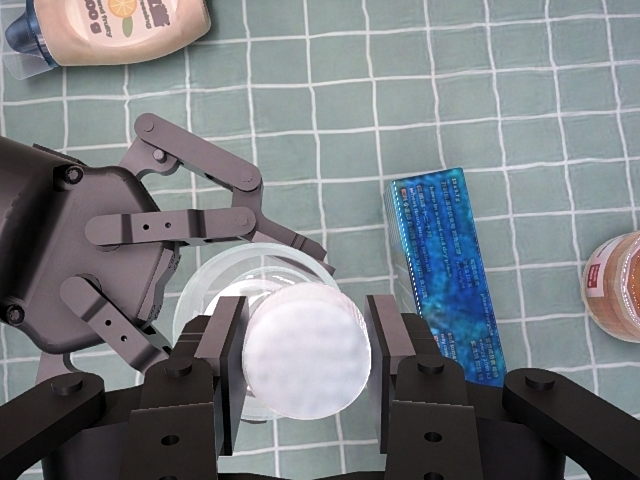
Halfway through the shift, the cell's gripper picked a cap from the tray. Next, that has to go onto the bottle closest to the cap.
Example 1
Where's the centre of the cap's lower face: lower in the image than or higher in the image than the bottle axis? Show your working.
Leading end at (306, 339), bottle at (251, 335)
Gap along the axis ≈ 6.3 mm
Pushed straight on, it lands at (306, 338)
Its miss has a component of 2.8 px toward the bottom of the picture
Scale that way ≈ 3.9 px/mm
Offset = 2.8 / 3.9 = 0.7 mm
Answer: Lower

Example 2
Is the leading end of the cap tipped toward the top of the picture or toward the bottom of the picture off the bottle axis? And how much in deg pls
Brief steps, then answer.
Leading end at (306, 339)
10 mm back along its center line: (306, 356)
If it were straight, that would be at (307, 341)
The difference has a component of 15.0 px toward the bottom of the picture
At about 4.32 px/mm, that's 15.0 / 4.32 = 3.5 mm
Its tail end leans asin(3.5 / 10) = 20° that way, so its leading end points toward the top of the picture
Answer: Up, 20°

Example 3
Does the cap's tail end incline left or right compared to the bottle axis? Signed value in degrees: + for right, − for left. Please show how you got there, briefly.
Leading end at (306, 339)
10 mm back along its center line: (306, 356)
If it were straight, that would be at (307, 341)
The difference has a component of 0.4 px left
At about 4.27 px/mm, that's 0.4 / 4.27 = 0.1 mm
Its tail end leans asin(0.1 / 10) = 1° that way, so its leading end points right
Answer: -1
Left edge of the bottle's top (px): (200, 335)
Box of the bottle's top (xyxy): [201, 285, 302, 387]
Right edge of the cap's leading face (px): (367, 339)
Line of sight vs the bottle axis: 5°
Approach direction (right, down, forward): [-0.03, 0.11, 0.99]
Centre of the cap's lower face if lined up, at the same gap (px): (249, 336)
